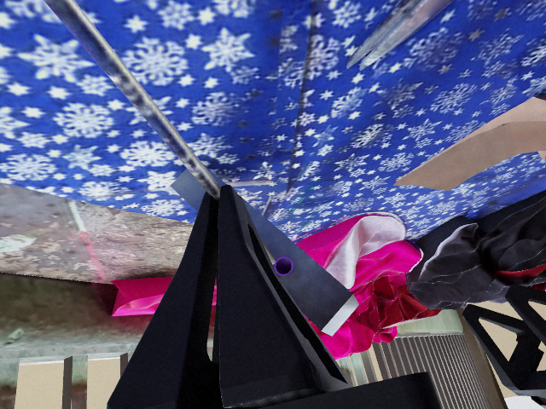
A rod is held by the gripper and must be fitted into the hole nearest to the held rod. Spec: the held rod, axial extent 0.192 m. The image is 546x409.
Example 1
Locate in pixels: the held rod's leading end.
(273, 262)
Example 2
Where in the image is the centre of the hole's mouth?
(283, 266)
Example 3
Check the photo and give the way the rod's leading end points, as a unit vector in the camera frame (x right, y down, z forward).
[0.31, 0.49, 0.81]
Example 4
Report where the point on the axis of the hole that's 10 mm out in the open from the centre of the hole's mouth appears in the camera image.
(278, 261)
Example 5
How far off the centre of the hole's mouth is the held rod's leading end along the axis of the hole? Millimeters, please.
8.3 mm
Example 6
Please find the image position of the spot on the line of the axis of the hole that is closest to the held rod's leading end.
(279, 262)
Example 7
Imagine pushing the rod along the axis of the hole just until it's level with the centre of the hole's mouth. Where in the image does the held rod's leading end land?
(278, 266)
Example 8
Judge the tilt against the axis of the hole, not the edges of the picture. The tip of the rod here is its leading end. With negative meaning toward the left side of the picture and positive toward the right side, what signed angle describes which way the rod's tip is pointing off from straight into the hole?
+2.8°
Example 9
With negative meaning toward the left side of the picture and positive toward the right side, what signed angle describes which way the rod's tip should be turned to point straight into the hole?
-2.8°
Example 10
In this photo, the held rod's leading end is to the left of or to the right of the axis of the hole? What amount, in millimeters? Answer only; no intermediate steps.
left, 2.8 mm
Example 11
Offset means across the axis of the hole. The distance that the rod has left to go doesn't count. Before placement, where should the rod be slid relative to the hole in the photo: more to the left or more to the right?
It should be slid more to the right.
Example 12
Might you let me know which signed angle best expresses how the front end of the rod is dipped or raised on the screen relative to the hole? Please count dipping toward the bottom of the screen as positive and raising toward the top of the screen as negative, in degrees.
+8.9°
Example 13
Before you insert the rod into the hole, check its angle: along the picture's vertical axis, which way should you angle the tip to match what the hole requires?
Up
